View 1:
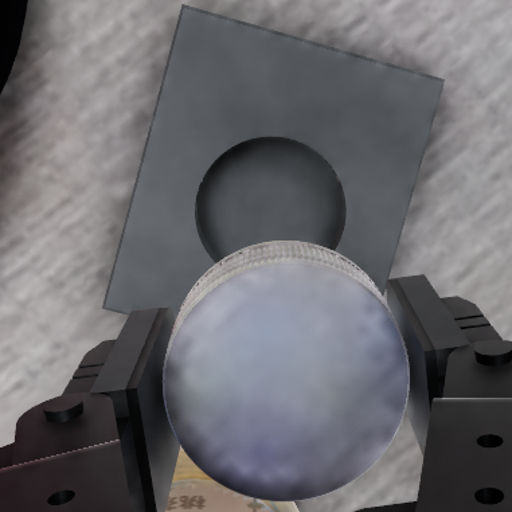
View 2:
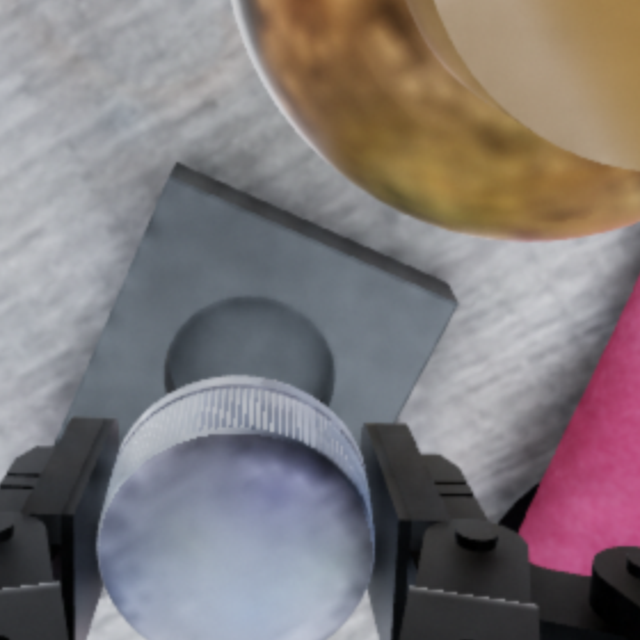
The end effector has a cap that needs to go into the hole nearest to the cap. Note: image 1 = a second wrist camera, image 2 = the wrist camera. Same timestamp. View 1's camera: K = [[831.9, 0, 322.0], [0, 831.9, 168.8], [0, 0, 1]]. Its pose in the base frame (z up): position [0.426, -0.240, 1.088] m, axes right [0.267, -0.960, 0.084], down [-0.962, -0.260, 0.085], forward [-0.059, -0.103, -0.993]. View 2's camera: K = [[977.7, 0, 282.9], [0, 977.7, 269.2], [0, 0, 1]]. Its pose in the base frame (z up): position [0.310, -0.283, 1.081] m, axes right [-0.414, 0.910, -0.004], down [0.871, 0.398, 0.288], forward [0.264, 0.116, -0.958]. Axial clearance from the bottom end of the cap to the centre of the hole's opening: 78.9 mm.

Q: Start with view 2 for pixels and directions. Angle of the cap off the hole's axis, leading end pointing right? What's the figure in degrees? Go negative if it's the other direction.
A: -1
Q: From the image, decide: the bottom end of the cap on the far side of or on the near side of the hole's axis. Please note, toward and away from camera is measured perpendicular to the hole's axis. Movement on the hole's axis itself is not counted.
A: near side
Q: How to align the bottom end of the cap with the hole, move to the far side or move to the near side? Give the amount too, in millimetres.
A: far side, 14.2 mm
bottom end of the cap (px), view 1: (284, 351)
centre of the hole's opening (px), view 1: (271, 211)
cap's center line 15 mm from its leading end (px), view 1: (287, 378)
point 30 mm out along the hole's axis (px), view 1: (274, 229)
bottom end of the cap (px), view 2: (240, 491)
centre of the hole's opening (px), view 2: (249, 377)
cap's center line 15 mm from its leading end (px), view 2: (236, 546)
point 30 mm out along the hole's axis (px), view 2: (244, 433)
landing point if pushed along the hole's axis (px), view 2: (255, 321)
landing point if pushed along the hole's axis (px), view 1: (273, 263)
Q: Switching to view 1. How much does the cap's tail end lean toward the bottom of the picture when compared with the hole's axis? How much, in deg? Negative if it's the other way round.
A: -1
